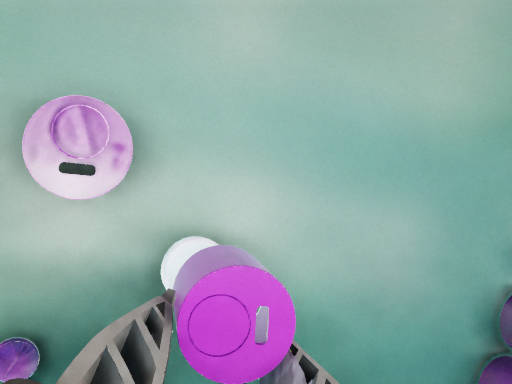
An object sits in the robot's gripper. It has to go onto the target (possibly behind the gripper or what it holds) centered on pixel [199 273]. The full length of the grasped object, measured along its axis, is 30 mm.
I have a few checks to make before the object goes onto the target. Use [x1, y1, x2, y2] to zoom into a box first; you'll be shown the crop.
[100, 180, 280, 360]
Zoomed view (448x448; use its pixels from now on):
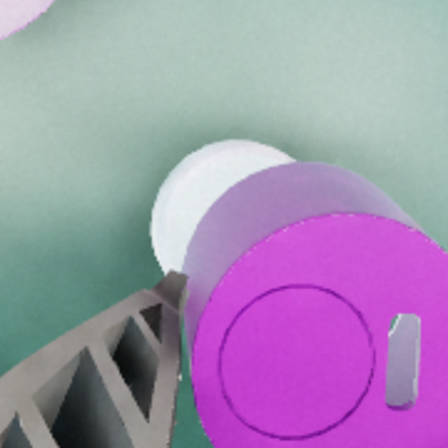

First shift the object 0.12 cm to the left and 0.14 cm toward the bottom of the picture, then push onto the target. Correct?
Not yet. That move goes the wrong way. Tilt the object's rear end 8° to the right, pivoting on its leading end. Shift the object 0.12 cm to the left and 0.14 cm toward the top of the picture. Then guide it straight on.
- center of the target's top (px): (246, 232)
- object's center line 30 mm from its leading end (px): (343, 362)
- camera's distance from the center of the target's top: 16.6 cm
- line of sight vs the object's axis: 16°
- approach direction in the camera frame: [-0.33, -0.02, 0.94]
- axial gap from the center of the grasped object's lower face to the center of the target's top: 2.30 cm
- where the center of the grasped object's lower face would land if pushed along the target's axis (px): (255, 242)
